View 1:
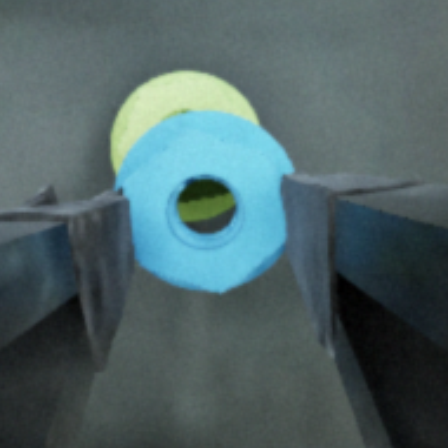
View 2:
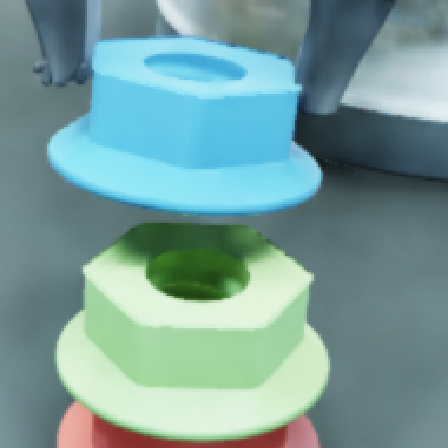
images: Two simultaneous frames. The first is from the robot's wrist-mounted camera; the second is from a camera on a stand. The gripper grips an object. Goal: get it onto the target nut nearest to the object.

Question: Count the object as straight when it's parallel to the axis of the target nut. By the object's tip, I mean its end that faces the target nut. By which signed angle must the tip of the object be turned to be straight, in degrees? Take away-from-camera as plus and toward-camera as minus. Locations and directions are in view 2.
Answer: +7.2°
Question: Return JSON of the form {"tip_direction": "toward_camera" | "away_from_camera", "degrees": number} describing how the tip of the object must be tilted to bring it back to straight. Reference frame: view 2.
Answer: {"tip_direction": "away_from_camera", "degrees": 7.2}
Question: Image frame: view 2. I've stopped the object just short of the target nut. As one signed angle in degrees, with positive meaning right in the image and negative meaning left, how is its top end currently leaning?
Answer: 3.0°
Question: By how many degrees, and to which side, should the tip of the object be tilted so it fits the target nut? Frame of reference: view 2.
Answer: 3.0° to the right
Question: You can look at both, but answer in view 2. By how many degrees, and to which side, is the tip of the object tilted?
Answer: 3.0° to the left
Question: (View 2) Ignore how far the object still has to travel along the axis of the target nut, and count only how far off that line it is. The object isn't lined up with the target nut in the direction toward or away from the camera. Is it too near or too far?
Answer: Too far
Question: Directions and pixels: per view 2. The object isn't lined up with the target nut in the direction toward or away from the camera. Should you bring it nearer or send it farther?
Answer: Nearer
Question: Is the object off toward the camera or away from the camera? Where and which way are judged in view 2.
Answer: away from the camera
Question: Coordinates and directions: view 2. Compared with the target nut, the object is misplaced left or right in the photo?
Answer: Left
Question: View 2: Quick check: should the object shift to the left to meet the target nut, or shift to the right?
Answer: It should shift to the right.
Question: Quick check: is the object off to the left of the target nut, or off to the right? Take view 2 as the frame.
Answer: It's off to the left.
